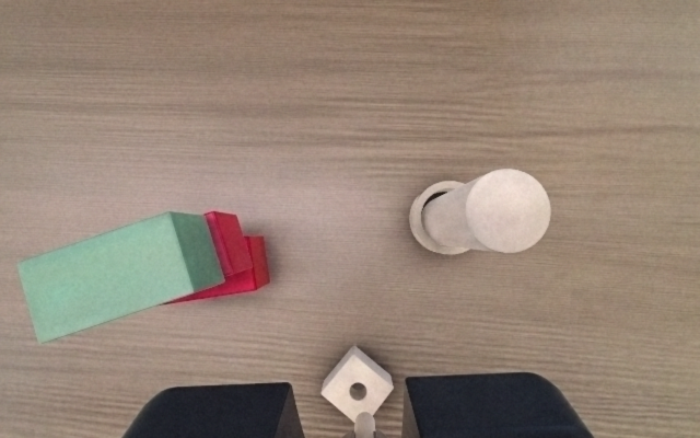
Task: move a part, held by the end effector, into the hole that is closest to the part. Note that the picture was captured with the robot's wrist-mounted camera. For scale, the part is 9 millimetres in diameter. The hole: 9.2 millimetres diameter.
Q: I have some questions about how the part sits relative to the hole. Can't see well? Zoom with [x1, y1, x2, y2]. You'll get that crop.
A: [310, 328, 420, 438]
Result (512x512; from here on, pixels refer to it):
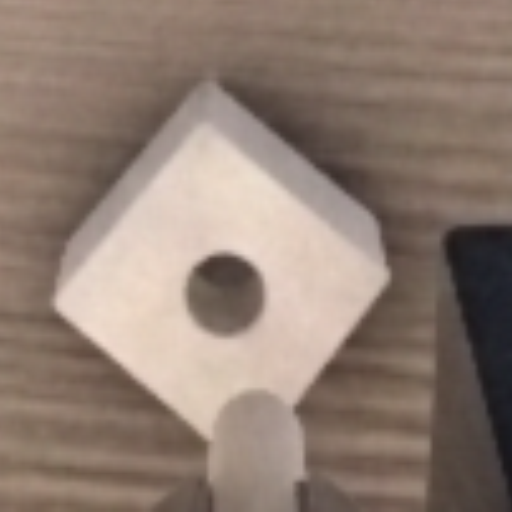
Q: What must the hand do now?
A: Tilt the part's back end 8.7° away from the camera, pivoting on its leading end. Move the part 3.3 mm left and 0.9 mm away from the camera. Then slide it straight in.
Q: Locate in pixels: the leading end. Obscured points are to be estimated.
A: (256, 438)
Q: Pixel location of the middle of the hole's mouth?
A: (225, 296)
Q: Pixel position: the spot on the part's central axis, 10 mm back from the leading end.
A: (256, 479)
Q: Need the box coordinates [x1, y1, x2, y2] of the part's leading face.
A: [211, 388, 302, 488]
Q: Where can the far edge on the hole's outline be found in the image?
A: (225, 337)
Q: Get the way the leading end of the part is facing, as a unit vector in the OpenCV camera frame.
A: [0.04, 0.20, 0.98]
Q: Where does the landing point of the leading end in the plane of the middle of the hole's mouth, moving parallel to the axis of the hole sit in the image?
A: (253, 289)
